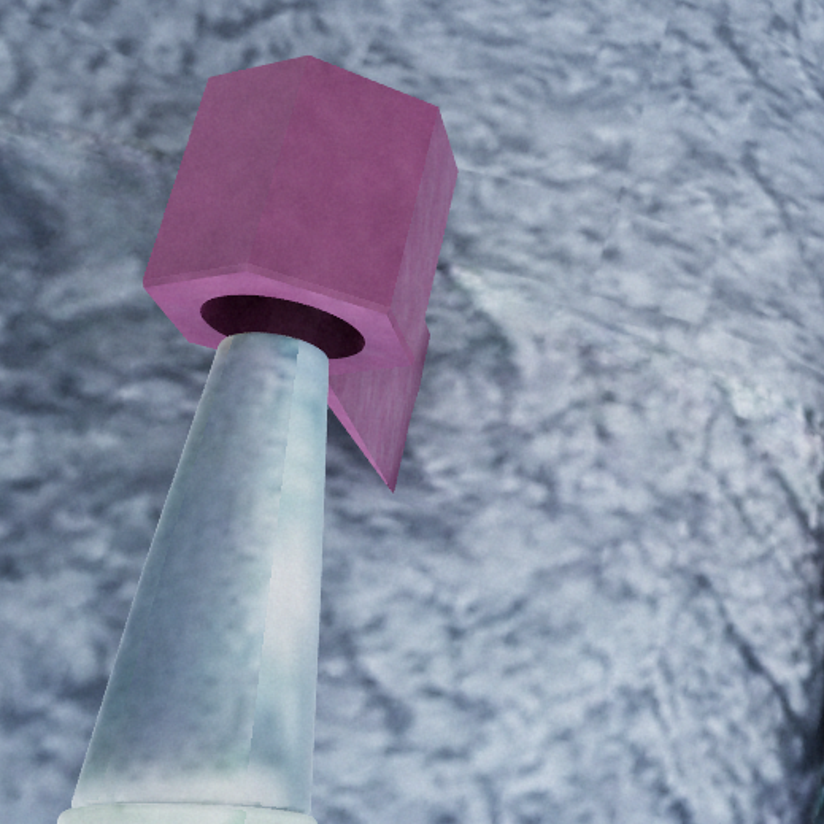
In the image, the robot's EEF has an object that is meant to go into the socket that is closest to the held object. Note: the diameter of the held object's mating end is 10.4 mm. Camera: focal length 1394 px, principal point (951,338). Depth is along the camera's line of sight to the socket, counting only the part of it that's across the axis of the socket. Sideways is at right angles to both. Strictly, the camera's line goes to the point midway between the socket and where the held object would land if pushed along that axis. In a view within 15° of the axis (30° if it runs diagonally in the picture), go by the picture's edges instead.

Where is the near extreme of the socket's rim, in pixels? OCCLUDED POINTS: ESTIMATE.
(291,300)
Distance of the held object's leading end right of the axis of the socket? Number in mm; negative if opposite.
-0.2
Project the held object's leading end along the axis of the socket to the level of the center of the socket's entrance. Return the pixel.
(282,327)
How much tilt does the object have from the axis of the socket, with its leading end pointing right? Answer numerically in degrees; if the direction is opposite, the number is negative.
-3.1
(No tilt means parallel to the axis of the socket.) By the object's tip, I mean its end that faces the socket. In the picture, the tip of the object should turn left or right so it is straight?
right
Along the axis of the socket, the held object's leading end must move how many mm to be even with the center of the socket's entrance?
2.1 mm
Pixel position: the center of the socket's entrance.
(284,328)
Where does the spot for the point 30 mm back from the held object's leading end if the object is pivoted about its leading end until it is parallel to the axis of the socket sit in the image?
(170,734)
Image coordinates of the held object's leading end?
(275,351)
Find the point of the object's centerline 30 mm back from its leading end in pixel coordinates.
(195,734)
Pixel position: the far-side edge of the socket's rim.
(277,354)
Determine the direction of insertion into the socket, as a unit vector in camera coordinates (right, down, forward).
[0.05, -0.91, 0.41]
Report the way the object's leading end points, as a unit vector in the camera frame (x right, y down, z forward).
[-0.01, -0.91, 0.42]
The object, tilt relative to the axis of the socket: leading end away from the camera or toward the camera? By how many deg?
Away, 1.9 degrees
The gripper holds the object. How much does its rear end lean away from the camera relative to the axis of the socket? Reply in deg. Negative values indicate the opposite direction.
-1.9
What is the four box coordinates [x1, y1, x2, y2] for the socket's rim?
[200, 294, 365, 359]
